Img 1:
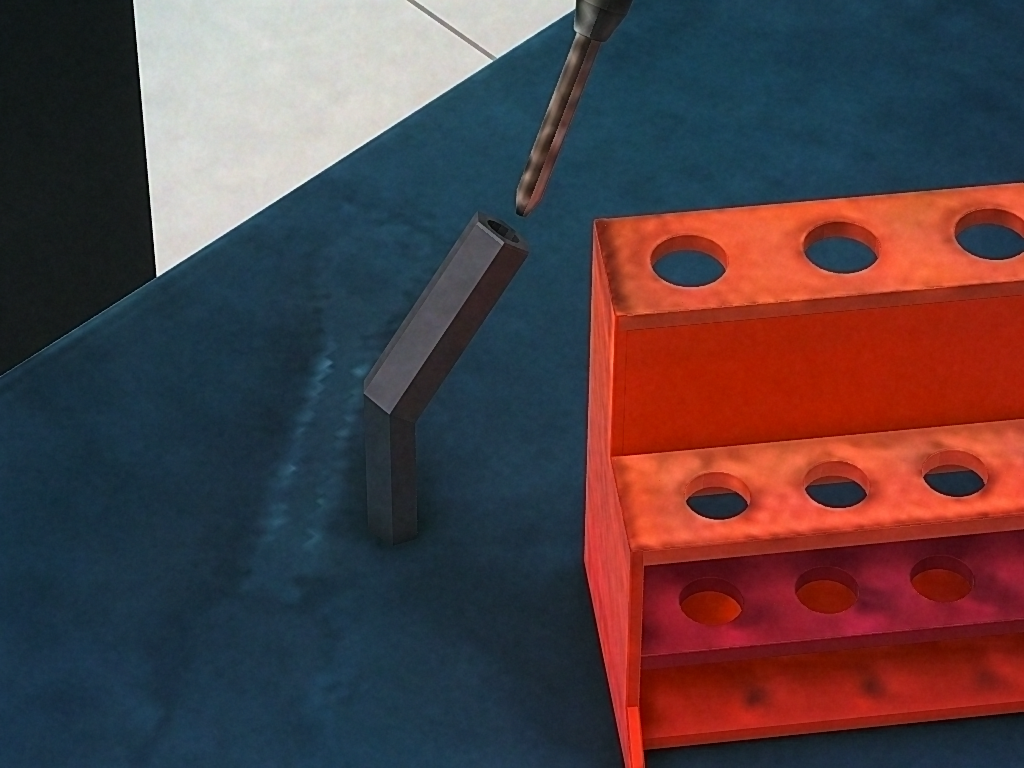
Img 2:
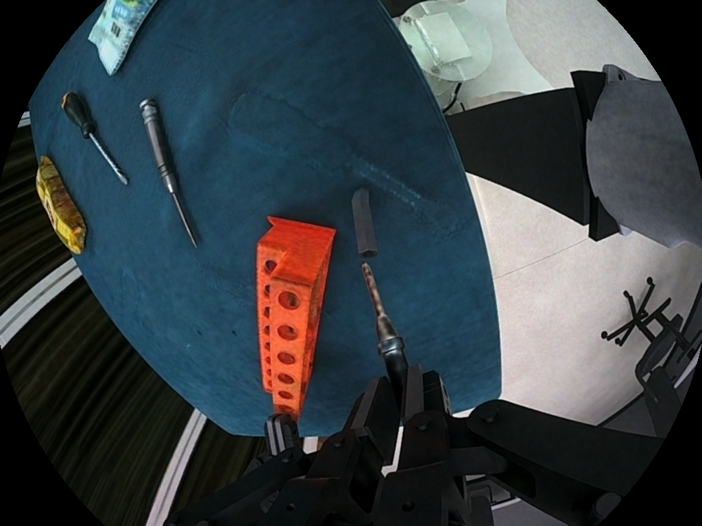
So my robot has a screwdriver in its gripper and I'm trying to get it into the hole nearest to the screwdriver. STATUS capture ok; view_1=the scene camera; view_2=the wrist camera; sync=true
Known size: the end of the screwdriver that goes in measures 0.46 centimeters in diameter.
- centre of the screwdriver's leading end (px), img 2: [364, 262]
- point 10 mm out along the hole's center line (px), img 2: [370, 270]
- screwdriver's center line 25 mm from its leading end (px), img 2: [376, 301]
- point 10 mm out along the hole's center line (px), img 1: [534, 185]

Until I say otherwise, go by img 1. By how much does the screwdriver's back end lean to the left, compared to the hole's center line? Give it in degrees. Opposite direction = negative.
12.5

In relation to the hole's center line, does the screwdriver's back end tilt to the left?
yes

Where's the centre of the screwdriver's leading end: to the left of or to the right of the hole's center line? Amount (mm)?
right, 1.0 mm

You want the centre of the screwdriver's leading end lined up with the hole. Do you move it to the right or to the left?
left
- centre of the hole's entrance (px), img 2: [368, 254]
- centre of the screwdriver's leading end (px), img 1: [521, 214]
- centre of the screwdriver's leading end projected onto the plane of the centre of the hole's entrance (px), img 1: [505, 238]
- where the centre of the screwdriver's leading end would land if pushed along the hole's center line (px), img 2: [363, 254]

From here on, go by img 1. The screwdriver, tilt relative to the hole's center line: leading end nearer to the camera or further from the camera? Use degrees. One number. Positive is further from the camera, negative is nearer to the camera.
-0.3
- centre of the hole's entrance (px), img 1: [503, 231]

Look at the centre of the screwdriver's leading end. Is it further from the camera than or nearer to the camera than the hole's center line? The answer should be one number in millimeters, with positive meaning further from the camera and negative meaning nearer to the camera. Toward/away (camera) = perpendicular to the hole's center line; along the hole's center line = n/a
-3.1

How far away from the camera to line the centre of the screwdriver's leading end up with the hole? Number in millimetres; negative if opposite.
3.1
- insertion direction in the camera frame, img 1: [-0.54, 0.79, 0.28]
